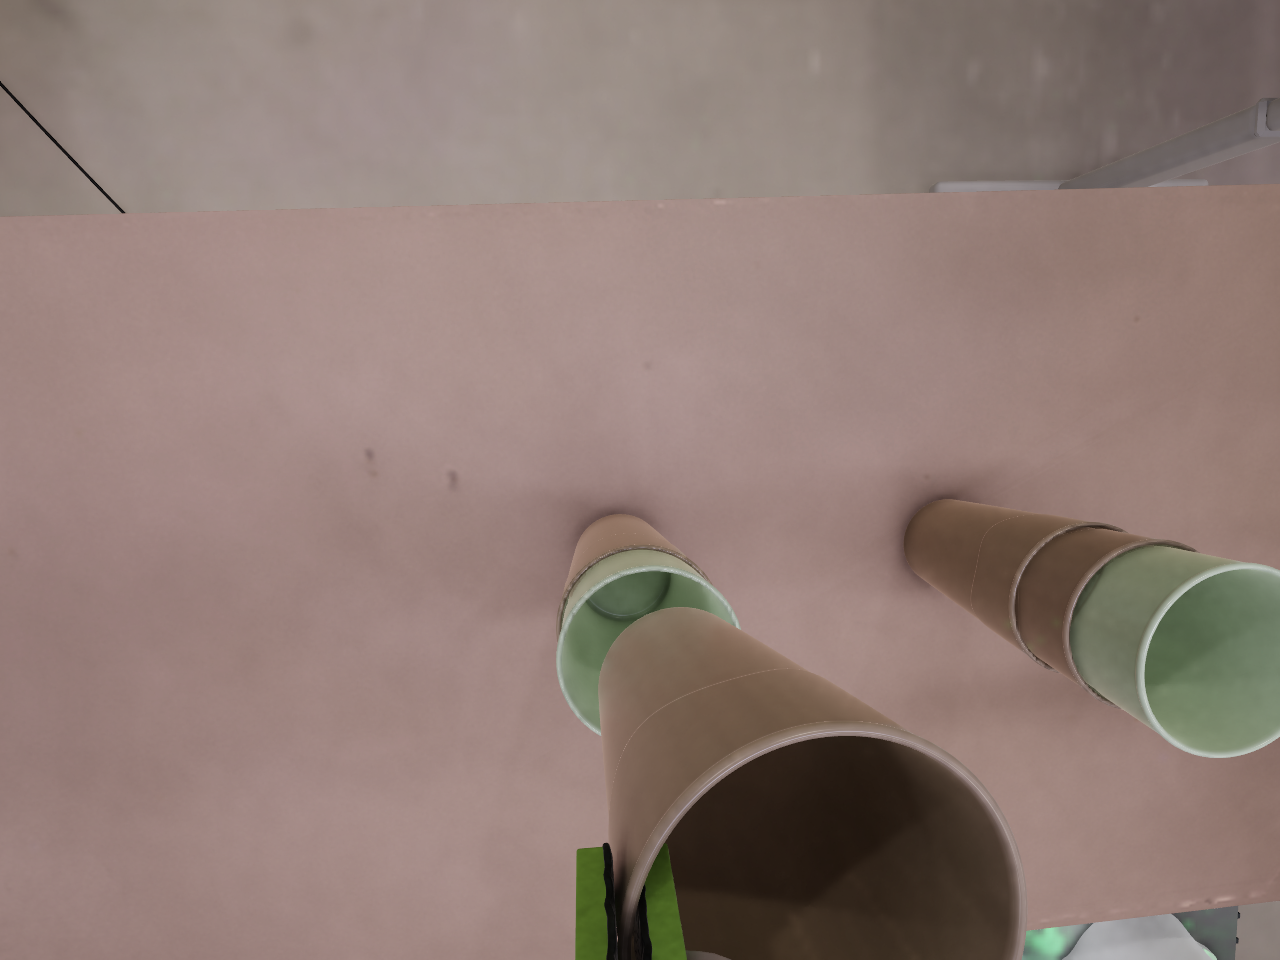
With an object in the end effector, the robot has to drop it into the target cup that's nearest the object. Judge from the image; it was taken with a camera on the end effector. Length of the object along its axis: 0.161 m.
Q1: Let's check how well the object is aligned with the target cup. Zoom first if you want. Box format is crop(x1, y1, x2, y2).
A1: crop(310, 270, 1000, 960)
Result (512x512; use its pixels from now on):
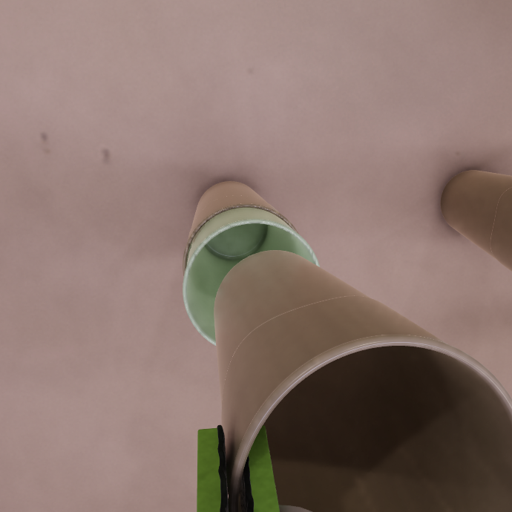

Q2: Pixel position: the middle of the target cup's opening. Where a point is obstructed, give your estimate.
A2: (253, 288)

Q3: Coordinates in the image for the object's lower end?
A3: (272, 307)

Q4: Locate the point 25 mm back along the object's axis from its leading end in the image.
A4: (281, 323)

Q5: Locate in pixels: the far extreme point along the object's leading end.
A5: (290, 360)

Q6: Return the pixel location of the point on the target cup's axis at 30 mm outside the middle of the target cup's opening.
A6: (259, 307)

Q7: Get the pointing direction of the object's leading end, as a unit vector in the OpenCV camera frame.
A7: [-0.16, -0.05, 0.99]

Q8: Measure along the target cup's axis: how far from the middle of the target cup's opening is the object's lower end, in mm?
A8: 37 mm

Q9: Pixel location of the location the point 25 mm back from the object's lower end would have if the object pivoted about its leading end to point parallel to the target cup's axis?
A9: (279, 326)

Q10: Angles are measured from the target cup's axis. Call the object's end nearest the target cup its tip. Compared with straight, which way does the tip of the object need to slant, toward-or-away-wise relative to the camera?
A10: Toward the camera

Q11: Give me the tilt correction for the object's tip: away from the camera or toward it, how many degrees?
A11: Toward the camera, 3°

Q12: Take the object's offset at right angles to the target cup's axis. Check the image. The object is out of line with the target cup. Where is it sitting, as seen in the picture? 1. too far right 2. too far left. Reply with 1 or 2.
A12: 1

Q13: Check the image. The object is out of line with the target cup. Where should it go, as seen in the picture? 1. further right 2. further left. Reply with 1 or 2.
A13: 2

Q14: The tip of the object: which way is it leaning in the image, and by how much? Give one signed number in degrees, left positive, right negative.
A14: 5°

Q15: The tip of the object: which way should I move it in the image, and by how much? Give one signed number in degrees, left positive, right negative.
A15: -5°
